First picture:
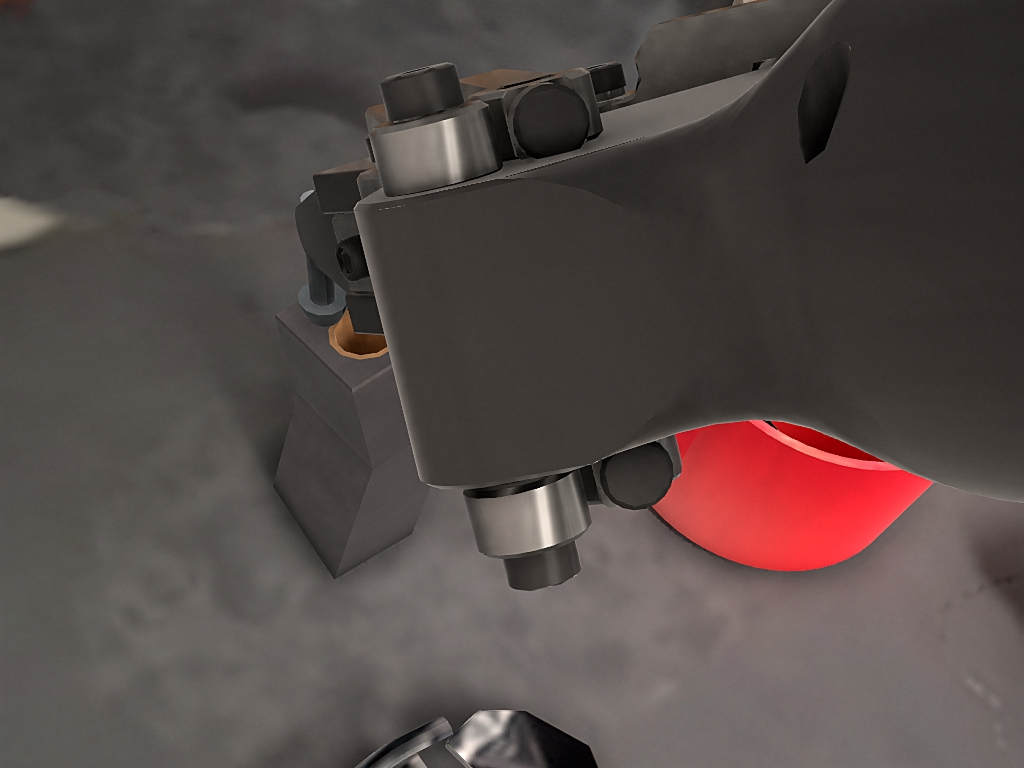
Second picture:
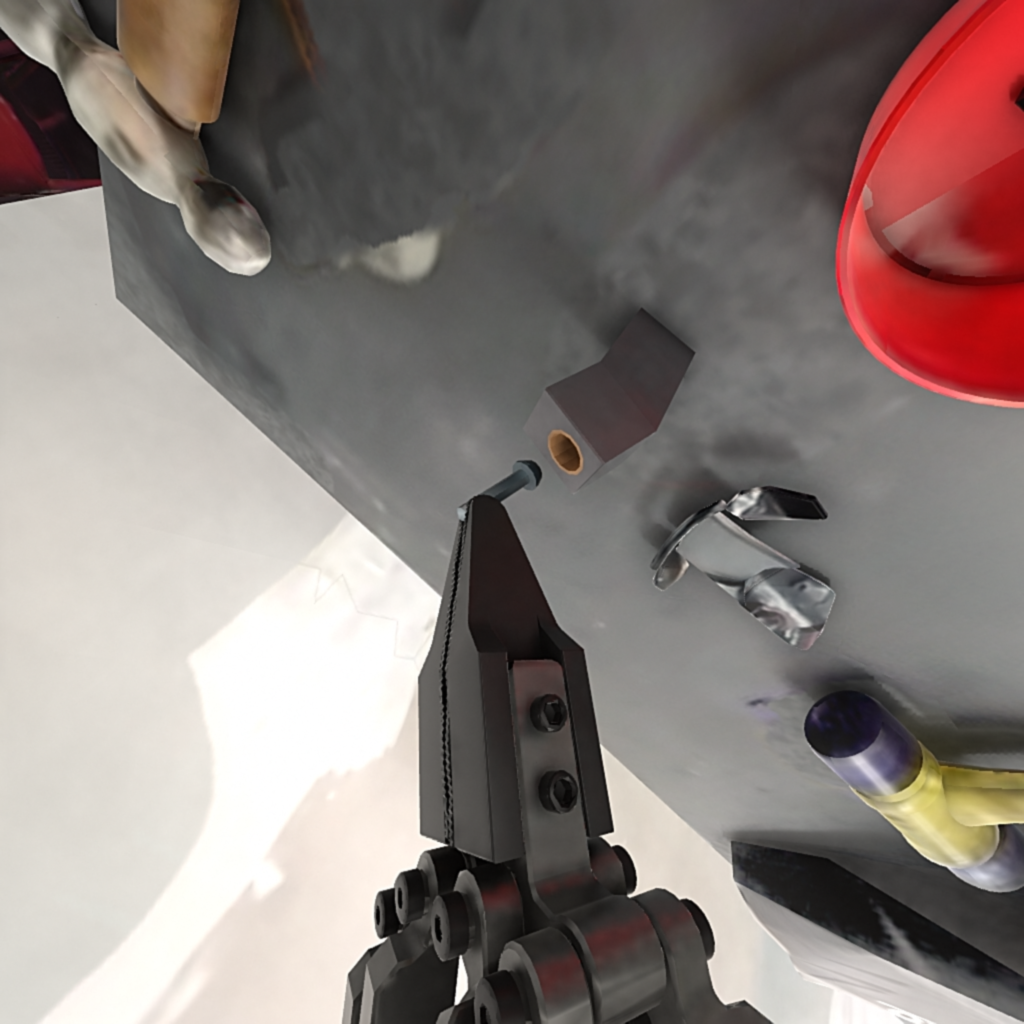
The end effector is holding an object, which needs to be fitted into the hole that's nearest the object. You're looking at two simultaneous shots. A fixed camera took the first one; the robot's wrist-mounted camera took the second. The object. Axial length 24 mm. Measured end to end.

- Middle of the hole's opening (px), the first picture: [365, 331]
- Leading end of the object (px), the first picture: [324, 316]
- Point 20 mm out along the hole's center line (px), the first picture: [340, 233]
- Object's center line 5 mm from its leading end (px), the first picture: [322, 291]
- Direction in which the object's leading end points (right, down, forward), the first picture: [0.00, 0.69, 0.73]
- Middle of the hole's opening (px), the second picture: [564, 452]
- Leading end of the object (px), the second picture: [535, 469]
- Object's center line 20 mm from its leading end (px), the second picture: [471, 510]
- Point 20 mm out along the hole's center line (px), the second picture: [496, 492]
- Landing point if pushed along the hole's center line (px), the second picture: [553, 458]
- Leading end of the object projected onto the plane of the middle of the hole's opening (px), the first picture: [332, 344]
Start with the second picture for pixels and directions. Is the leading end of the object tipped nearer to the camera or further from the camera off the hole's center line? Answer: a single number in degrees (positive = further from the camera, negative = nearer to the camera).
+6.9
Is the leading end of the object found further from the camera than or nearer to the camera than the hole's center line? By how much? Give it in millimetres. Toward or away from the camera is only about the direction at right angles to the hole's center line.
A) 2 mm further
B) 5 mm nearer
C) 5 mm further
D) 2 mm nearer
C
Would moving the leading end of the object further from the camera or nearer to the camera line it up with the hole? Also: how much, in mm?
Nearer, 5 mm
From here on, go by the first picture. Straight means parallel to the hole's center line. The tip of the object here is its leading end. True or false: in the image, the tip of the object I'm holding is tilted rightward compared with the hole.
False
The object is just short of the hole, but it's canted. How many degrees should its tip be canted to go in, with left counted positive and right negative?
-7.2°
